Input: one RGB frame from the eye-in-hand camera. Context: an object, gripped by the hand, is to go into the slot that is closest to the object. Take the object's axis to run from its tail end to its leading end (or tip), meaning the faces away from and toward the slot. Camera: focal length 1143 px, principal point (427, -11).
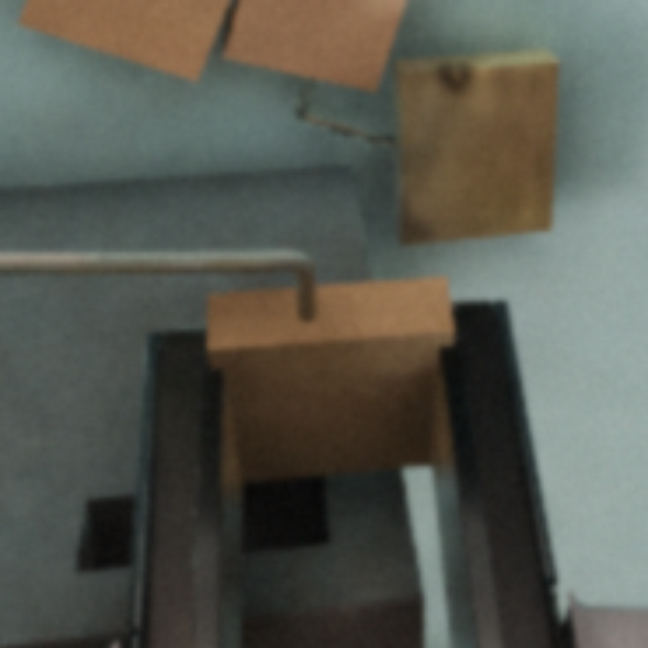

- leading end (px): (335, 447)
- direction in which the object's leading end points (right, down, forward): [-0.04, 0.74, 0.67]
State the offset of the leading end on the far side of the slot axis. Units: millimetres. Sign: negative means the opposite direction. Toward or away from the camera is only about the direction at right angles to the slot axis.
1.1
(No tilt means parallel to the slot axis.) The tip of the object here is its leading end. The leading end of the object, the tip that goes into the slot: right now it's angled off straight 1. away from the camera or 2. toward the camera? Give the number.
1
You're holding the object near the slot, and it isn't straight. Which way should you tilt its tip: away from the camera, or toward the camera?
toward
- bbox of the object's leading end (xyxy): [229, 412, 441, 483]
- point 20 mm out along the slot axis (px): (192, 361)
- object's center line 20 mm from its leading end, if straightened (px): (330, 282)
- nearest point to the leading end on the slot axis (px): (201, 471)
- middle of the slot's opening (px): (206, 521)
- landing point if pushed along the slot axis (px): (336, 495)
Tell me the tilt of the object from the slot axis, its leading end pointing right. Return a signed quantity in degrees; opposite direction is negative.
1.6
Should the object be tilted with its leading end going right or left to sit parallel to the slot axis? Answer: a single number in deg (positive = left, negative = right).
1.6
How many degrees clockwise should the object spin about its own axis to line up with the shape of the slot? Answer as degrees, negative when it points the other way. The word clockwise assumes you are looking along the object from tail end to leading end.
-1.6
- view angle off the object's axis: 26.2 degrees
